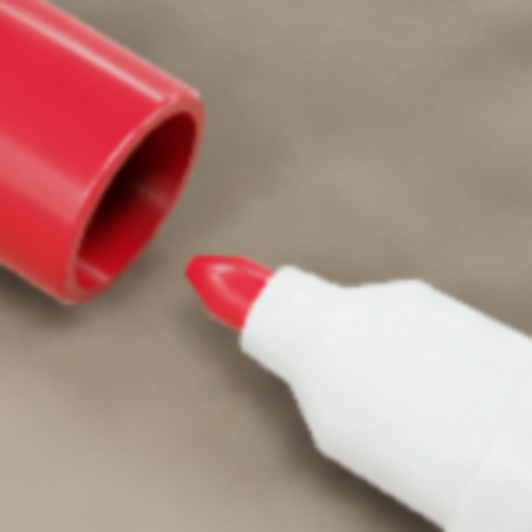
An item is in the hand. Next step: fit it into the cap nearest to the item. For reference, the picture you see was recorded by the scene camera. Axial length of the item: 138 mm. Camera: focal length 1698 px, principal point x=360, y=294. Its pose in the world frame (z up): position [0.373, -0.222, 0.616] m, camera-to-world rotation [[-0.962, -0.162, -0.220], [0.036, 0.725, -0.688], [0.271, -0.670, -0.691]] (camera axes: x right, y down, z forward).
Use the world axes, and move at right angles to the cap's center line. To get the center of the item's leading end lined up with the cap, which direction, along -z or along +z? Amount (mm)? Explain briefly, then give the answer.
Move toward the bottom of the picture ≈ -1.7 mm, along [0.38, 0.62, -0.69]
Move to the far side ≈ -1.3 mm, along [-0.36, -0.59, -0.72]
z: -1.7 × -0.69 + -1.3 × -0.72 = 2.1 mm
Answer: +z, 2.1 mm
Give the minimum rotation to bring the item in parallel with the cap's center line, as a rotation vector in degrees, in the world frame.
[-2, -3, 1]
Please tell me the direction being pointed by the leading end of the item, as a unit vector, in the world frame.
[0.85, -0.53, -0.07]
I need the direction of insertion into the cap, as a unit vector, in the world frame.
[0.85, -0.52, 0.00]
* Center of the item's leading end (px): x=191, y=265
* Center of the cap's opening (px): x=137, y=201
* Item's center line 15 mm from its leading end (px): x=382, y=373
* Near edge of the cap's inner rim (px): x=108, y=183
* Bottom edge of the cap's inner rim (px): x=82, y=289
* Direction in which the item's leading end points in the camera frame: [-0.85, -0.47, 0.22]
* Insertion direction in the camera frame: [-0.84, -0.51, 0.17]
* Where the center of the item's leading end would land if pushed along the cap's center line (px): x=128, y=226
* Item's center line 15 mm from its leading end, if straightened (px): x=379, y=382
